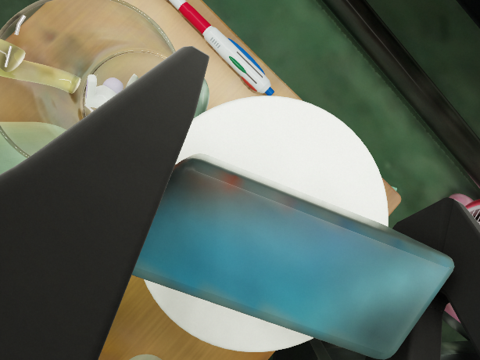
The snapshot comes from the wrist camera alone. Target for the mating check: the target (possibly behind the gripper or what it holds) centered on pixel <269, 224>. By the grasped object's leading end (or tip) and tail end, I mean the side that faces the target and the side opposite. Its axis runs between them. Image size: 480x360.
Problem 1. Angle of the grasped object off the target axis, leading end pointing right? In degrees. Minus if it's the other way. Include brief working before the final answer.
Leading end at [265, 223]
20 mm back along its center line: [283, 250]
If it were straight, that would be at [283, 254]
The difference has a component of 0.8 px left
At about 6.89 px/mm, that's 0.8 / 6.89 = 0.1 mm
Its tail end leans asin(0.1 / 20) = 0° that way
Answer: 0

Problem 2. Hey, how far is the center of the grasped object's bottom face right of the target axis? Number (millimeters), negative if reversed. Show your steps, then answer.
Leading end at [265, 223], target at [269, 224]
Gap along the axis ≈ 31.7 mm
Pushed straight on, it lands at [250, 196]
Its miss has a component of 19.6 px left
Scale that way ≈ 3.68 px/mm
Offset = 19.6 / 3.68 = 5.3 mm
Answer: -5.3

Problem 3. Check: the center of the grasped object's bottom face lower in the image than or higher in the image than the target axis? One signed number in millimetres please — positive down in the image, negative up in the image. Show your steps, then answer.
Leading end at [265, 223], target at [269, 224]
Gap along the axis ≈ 31.7 mm
Pushed straight on, it lands at [250, 196]
Its miss has a component of 28.9 px up in the image
Scale that way ≈ 3.68 px/mm
Offset = 28.9 / 3.68 = 7.9 mm
Answer: -7.9

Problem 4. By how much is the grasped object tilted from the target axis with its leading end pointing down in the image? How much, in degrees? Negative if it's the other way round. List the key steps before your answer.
Leading end at [265, 223]
20 mm back along its center line: [283, 250]
If it were straight, that would be at [283, 254]
The difference has a component of 3.9 px up in the image
At about 6.97 px/mm, that's 3.9 / 6.97 = 0.6 mm
Its tail end leans asin(0.6 / 20) = 2° that way, so its leading end points down in the image
Answer: 2

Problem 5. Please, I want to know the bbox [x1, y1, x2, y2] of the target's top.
[133, 96, 389, 353]

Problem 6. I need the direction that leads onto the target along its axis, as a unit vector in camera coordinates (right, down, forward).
[-0.21, -0.01, 0.98]

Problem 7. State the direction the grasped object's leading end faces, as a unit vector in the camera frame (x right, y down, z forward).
[-0.20, 0.02, 0.98]

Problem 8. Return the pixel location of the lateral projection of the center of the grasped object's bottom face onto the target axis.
[292, 262]
